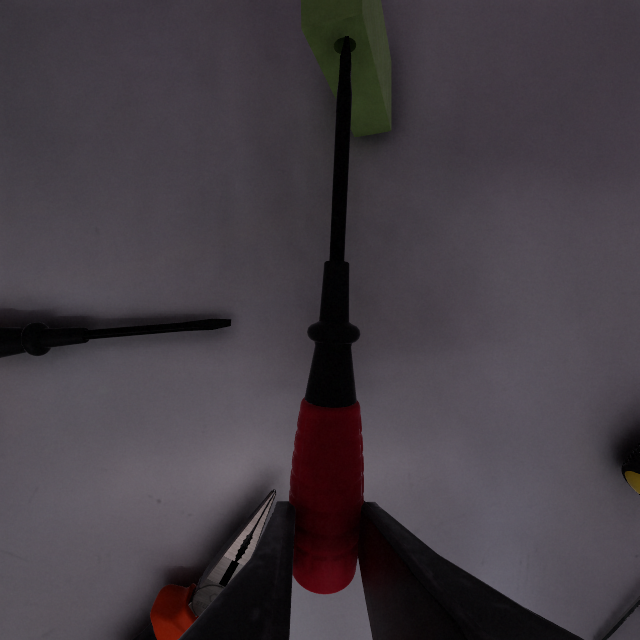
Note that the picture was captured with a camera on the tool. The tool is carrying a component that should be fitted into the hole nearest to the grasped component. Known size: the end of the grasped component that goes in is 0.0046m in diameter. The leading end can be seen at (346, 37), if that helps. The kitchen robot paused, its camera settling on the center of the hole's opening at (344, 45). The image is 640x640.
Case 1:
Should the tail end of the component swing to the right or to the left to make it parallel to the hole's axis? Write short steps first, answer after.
Leading end at (346, 37)
50 mm back along its center line: (339, 209)
If it were straight, that would be at (348, 210)
The difference has a component of 9.3 px to the left
At about 3.29 px/mm, that's 9.3 / 3.29 = 2.8 mm
Its tail end leans asin(2.8 / 50) = 3° that way, so its leading end points to the right
Answer: Right
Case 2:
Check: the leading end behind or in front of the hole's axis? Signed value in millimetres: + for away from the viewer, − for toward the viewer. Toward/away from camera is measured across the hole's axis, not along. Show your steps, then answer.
Leading end at (346, 37), hole at (344, 45)
Gap along the axis ≈ 2.5 mm
Pushed straight in, it lands at (346, 28)
Its miss has a component of 17.4 px toward the viewer
Scale that way ≈ 2.55 px/mm
Offset = 17.4 / 2.55 = 6.8 mm
Answer: -6.8
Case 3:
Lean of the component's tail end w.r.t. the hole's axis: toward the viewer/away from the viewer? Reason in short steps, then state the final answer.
Leading end at (346, 37)
50 mm back along its center line: (339, 209)
If it were straight, that would be at (348, 210)
The difference has a component of 1.3 px toward the viewer
At about 0.83 px/mm, that's 1.3 / 0.83 = 1.6 mm
Its tail end leans asin(1.6 / 50) = 2° that way, so its leading end points away from the viewer
Answer: Toward
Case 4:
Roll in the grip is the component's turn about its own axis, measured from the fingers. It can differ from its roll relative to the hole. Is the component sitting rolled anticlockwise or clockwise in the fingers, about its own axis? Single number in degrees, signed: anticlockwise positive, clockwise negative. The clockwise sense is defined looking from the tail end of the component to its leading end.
12
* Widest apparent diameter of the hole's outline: 23 px
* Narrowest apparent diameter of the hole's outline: 17 px
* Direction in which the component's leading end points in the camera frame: [0.04, -1.00, -0.05]
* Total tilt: 4°
